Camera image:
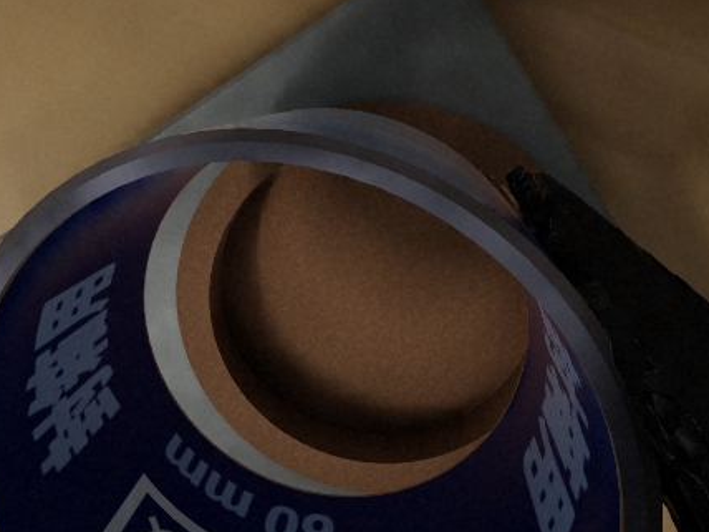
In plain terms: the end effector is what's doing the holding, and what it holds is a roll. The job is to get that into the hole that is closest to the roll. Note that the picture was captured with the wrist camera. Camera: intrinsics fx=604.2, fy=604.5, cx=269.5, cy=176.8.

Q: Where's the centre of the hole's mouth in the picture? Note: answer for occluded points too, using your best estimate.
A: (376, 308)
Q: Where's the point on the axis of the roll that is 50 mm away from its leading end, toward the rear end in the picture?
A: (261, 475)
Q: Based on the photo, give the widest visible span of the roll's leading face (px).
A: 427 px
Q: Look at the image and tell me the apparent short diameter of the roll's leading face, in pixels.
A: 391 px
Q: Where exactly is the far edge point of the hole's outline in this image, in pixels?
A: (373, 463)
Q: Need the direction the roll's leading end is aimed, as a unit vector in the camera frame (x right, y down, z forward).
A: [0.23, -0.15, 0.96]
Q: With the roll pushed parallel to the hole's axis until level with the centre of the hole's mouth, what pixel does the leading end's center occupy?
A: (328, 269)
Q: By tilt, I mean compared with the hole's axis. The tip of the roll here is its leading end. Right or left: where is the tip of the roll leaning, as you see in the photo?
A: right
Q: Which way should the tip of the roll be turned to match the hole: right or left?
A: Left
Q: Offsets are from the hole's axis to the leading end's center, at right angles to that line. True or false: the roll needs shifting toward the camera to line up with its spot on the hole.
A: False
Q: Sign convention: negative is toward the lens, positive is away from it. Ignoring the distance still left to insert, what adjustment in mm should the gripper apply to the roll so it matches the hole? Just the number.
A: 9.7
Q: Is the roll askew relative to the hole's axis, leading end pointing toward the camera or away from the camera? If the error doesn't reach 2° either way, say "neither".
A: neither
